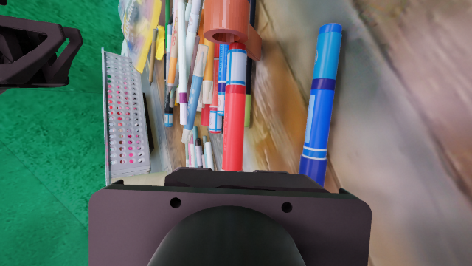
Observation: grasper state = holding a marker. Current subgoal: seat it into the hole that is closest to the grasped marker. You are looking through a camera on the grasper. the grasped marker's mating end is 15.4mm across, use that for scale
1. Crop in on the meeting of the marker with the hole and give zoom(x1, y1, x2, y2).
zoom(180, 0, 290, 110)
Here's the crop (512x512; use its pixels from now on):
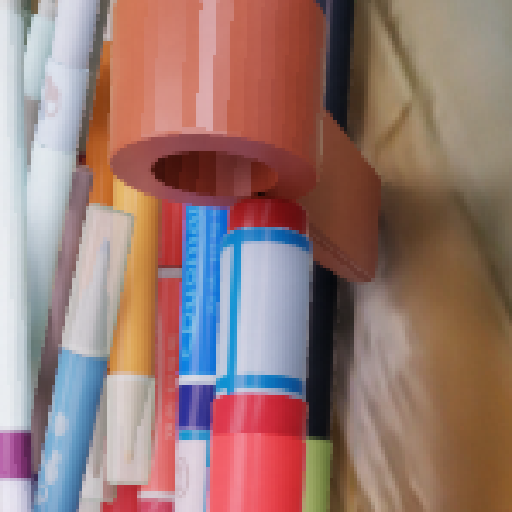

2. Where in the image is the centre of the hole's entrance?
(214, 175)

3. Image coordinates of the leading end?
(268, 209)

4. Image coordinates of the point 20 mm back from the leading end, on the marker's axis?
(263, 326)

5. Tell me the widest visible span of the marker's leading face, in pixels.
80

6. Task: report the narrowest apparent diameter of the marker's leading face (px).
31

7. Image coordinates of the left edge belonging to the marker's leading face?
(228, 206)

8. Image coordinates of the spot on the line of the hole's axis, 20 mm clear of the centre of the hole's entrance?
(209, 304)

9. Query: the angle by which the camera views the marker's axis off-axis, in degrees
69

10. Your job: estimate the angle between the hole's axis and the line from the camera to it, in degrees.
71

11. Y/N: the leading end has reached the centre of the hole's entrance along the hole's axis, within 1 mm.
yes

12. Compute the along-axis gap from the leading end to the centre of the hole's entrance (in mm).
1

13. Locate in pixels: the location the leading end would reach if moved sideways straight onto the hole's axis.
(214, 180)

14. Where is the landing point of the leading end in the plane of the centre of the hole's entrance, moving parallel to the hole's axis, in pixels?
(268, 204)

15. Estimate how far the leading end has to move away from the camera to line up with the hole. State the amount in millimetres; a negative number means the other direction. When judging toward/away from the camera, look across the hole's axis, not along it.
-13

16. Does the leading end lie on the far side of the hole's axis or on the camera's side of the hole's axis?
far side

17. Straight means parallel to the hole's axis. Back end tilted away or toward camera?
toward

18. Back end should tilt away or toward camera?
away

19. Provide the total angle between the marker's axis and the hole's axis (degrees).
4
